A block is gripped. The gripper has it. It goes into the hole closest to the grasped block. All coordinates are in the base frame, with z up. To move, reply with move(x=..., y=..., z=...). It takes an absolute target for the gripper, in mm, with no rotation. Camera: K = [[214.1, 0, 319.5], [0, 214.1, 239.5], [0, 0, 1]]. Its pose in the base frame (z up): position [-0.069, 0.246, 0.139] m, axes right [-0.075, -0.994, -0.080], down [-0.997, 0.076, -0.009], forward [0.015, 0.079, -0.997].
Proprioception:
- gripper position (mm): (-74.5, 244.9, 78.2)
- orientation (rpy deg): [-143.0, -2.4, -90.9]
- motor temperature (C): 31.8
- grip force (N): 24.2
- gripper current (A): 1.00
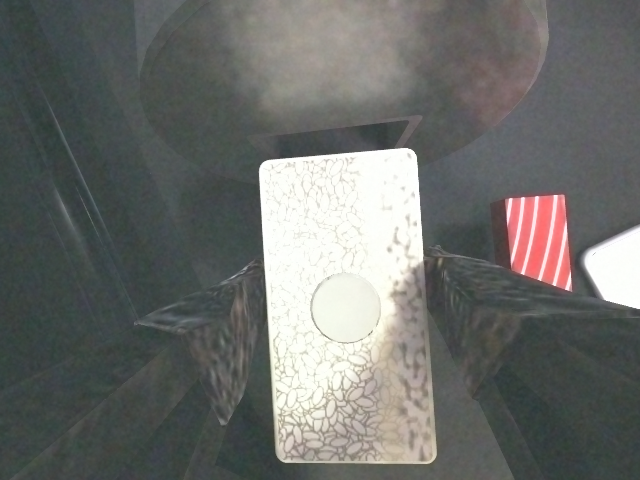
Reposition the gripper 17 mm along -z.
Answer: move(x=-74.5, y=244.9, z=61.2)
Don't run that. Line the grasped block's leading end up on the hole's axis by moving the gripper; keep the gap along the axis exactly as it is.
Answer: move(x=-74.5, y=245.0, z=71.9)
